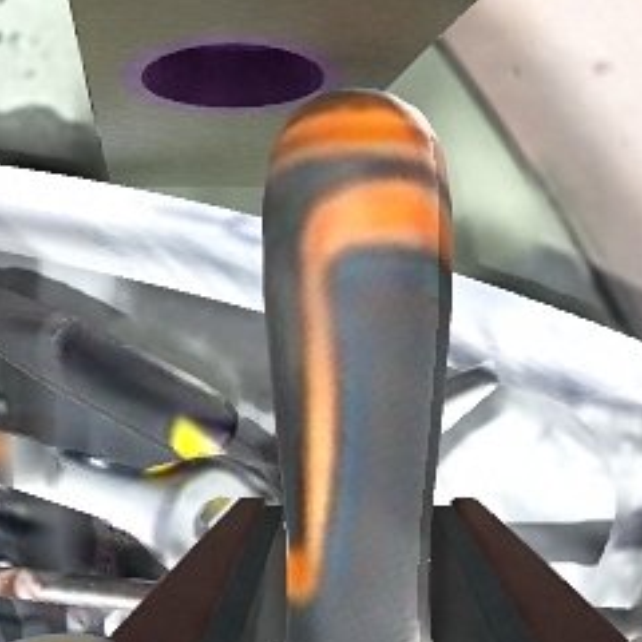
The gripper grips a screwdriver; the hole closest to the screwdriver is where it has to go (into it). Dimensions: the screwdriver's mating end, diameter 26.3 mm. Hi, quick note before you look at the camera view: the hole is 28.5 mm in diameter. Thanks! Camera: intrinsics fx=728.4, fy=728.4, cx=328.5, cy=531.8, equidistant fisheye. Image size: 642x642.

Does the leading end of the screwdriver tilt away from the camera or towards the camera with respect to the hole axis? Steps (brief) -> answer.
If it were straight, the screwdriver would be seen about 70° from end-on
It's seen about 65° from end-on
Its tail end leans 70 - 65 = 5° towards the camera, so its leading end points away from the camera
=> Away
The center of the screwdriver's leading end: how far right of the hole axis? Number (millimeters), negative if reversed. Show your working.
Leading end at [356, 101], hole at [232, 79]
Gap along the axis ≈ 4.4 mm
Pushed straight in, it lands at [356, 75]
Its miss has a component of 123.3 px right
Scale that way ≈ 6.5 px/mm
Offset = 123.3 / 6.5 = 19.0 mm
=> +19.0
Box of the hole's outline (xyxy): [141, 43, 325, 108]
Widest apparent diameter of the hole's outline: 184 px
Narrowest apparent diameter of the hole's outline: 65 px
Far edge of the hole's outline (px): [238, 108]
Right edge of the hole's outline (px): [325, 79]
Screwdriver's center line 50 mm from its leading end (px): [358, 421]
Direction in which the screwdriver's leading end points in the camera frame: [0.00, -0.99, -0.15]
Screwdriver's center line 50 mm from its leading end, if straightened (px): [353, 419]
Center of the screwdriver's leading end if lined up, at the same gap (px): [232, 104]
